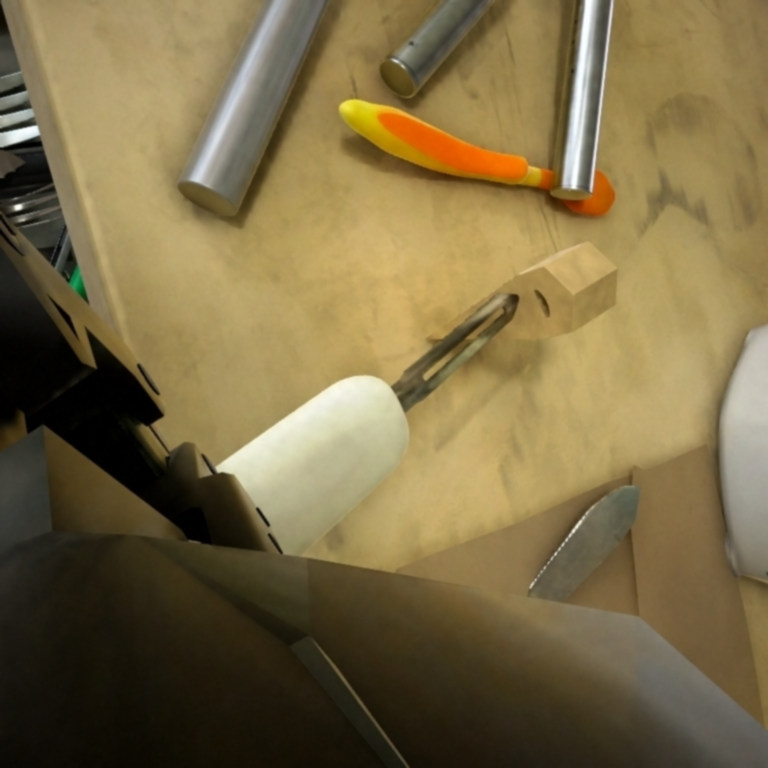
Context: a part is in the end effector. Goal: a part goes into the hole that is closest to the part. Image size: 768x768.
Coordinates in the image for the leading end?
(518, 296)
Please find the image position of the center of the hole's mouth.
(543, 303)
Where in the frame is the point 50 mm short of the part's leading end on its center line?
(426, 370)
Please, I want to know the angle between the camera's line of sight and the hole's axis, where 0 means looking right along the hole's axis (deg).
46 degrees
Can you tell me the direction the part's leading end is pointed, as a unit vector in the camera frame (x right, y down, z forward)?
[0.63, -0.49, 0.60]
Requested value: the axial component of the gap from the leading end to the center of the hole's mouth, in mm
7 mm
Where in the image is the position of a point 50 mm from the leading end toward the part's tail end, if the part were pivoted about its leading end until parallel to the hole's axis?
(406, 360)
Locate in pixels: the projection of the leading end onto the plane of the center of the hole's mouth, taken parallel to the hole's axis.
(531, 288)
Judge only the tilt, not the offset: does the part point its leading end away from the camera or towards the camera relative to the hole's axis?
Away
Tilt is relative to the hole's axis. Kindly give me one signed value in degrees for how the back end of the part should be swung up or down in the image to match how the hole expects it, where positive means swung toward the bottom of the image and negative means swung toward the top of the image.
-6°
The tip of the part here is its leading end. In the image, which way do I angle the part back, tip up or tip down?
Tip down
